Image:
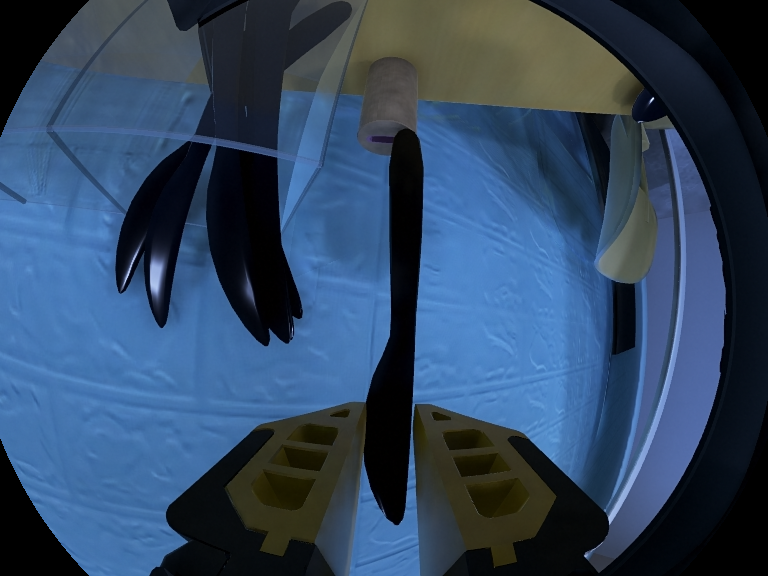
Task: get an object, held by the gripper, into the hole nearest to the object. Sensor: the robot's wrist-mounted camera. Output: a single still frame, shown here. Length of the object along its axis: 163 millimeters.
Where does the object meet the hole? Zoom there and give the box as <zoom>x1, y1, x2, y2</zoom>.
<zoom>310, 80, 490, 260</zoom>
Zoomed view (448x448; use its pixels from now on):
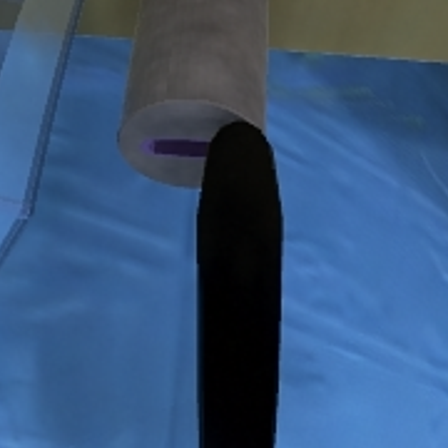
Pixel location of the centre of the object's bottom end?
[241, 125]
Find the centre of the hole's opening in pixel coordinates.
[190, 148]
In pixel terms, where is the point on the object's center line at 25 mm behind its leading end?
[236, 241]
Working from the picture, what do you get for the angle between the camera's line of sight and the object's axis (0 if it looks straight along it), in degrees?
49 deg
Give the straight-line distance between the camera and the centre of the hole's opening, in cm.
13.8 cm
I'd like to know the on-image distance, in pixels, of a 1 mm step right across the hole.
5.4
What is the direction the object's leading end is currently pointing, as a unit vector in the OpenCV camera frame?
[0.06, -0.99, 0.16]
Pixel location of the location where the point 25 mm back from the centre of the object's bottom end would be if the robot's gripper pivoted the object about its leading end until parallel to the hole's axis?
[235, 243]
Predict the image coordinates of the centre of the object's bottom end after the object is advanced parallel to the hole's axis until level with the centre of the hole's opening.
[241, 120]
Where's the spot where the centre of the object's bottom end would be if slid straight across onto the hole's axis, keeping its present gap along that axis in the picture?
[190, 153]
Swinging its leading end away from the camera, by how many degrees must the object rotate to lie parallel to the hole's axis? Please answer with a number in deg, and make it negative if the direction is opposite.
-1
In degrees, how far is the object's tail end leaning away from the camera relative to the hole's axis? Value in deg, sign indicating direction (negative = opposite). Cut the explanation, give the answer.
-1
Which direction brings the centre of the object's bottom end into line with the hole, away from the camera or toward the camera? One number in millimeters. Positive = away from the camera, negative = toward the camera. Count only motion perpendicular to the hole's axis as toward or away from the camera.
+9.6
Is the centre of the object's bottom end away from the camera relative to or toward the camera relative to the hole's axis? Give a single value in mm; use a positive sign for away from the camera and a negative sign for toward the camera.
-9.6
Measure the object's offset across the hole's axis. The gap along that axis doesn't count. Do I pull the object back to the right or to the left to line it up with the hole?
left
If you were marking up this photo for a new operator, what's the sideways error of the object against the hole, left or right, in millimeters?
Right, 8.8 mm
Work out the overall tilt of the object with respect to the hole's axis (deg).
1 deg
